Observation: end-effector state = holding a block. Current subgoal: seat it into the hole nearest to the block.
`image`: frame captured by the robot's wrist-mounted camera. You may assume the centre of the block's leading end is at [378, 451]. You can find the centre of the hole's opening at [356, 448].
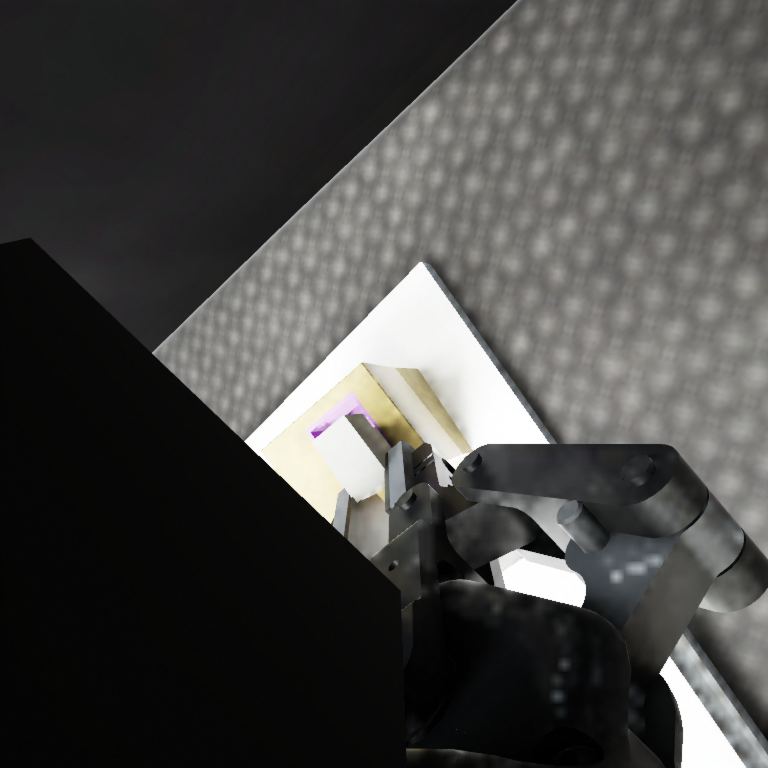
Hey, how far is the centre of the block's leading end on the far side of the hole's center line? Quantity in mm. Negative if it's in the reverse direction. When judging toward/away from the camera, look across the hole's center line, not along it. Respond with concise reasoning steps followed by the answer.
Leading end at [378, 451], hole at [356, 448]
Gap along the axis ≈ 0.7 mm
Pushed straight in, it lands at [378, 451]
Its miss has a component of 21.6 px nearer to the camera
Scale that way ≈ 3.05 px/mm
Offset = 21.6 / 3.05 = 7.1 mm
So: -7.1
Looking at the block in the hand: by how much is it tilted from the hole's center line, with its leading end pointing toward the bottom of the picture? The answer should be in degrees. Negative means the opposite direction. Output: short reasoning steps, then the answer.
Leading end at [378, 451]
20 mm back along its center line: [357, 457]
If it were straight, that would be at [356, 456]
The difference has a component of 0.9 px toward the bottom of the picture
At about 3.58 px/mm, that's 0.9 / 3.58 = 0.3 mm
Its tail end leans asin(0.3 / 20) = 1° that way, so its leading end points toward the top of the picture
So: -1
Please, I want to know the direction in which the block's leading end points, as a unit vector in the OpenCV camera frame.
[0.29, 0.01, 0.96]
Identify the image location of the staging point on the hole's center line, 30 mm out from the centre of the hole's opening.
[319, 455]
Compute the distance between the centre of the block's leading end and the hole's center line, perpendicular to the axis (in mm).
7.5
